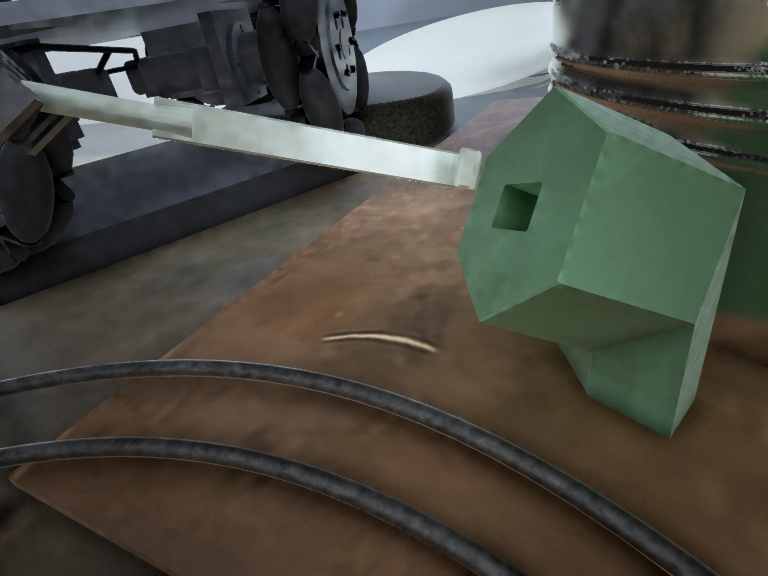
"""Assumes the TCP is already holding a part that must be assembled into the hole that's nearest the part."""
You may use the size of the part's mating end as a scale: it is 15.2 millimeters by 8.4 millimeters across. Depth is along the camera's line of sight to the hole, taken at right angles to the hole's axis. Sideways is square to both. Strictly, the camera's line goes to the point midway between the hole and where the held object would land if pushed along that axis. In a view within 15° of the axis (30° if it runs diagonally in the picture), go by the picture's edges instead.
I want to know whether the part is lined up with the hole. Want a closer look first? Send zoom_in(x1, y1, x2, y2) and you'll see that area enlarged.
zoom_in(260, 0, 690, 430)
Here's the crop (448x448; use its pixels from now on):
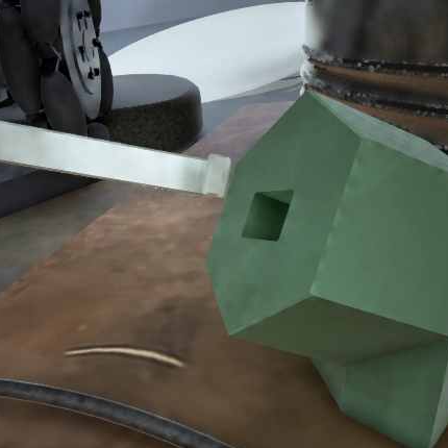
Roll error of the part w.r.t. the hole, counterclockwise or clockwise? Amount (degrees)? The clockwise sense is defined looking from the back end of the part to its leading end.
Clockwise, 3°
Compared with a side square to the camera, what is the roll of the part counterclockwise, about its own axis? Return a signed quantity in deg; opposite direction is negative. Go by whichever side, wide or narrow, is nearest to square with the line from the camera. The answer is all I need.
4
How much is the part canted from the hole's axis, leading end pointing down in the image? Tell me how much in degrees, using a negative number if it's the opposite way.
-9
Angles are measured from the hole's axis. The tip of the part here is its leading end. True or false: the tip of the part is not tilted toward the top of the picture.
False
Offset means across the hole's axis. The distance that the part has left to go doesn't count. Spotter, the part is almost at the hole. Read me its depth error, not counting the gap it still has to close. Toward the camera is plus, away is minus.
+8.3 mm
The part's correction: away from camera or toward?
Away from the camera.
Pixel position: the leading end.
[222, 178]
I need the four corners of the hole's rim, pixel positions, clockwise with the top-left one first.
[255, 192], [295, 189], [278, 241], [240, 237]
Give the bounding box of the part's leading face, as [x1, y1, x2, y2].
[208, 158, 237, 198]
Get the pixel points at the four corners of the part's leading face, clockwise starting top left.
[215, 161], [237, 158], [229, 198], [208, 196]
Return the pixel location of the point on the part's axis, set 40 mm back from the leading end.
[44, 147]
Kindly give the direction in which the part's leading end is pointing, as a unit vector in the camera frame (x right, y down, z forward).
[0.96, 0.10, 0.24]
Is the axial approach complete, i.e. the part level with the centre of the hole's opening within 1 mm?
No
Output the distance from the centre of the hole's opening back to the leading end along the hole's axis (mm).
18.0 mm
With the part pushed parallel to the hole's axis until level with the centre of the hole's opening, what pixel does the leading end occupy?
[288, 202]
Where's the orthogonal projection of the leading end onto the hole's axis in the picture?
[203, 193]
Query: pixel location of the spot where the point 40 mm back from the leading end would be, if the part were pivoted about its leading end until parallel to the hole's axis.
[50, 117]
